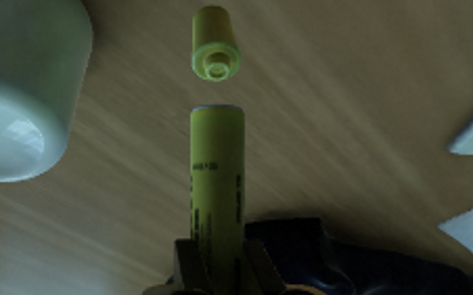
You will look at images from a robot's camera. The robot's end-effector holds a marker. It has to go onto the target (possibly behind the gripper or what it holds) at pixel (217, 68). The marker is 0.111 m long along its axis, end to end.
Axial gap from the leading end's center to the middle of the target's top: 24.5 mm
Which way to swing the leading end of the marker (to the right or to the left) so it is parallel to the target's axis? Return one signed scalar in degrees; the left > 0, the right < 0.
+7.5
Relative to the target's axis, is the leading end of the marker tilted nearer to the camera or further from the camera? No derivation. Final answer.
Nearer
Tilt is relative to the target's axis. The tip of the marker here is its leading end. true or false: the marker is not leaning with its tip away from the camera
true
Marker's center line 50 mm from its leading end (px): (216, 260)
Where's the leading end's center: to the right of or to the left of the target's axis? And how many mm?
Left, 2.0 mm
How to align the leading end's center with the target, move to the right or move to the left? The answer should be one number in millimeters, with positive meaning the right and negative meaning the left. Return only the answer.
+2.0
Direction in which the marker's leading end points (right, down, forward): [0.01, -0.99, 0.13]
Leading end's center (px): (217, 110)
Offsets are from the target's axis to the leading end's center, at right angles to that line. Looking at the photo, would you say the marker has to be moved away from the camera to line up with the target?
Yes
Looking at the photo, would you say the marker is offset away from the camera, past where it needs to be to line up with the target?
No
